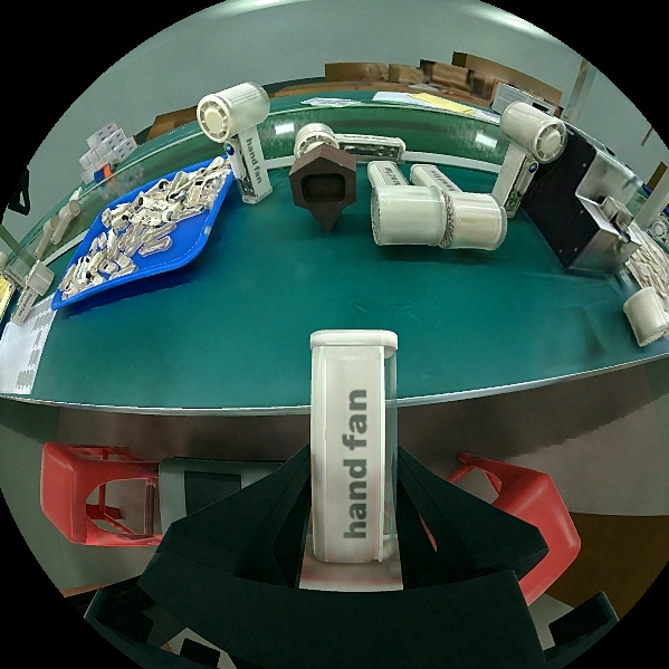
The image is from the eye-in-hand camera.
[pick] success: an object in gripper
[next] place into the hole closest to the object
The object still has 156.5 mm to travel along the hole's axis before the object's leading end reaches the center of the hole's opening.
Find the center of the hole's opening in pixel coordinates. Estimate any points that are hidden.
(323, 188)
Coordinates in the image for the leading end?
(353, 338)
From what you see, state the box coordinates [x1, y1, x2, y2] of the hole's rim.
[300, 173, 345, 202]
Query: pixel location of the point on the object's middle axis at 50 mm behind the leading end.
(353, 450)
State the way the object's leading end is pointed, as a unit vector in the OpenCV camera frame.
[0.00, -0.98, 0.20]
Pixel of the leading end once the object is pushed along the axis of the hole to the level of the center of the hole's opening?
(352, 174)
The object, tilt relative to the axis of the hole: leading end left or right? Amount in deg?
Left, 1 deg
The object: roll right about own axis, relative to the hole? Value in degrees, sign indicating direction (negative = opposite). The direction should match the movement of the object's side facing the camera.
1
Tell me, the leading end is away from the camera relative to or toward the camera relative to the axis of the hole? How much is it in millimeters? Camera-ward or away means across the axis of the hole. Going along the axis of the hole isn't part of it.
Toward, 16.9 mm
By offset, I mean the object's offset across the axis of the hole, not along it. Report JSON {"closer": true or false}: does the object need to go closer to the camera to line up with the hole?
{"closer": false}
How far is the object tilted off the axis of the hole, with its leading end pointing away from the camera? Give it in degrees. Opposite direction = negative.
-12
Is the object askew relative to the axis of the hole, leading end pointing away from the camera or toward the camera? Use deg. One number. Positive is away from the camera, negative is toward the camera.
-12
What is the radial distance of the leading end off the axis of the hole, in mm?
29.3 mm
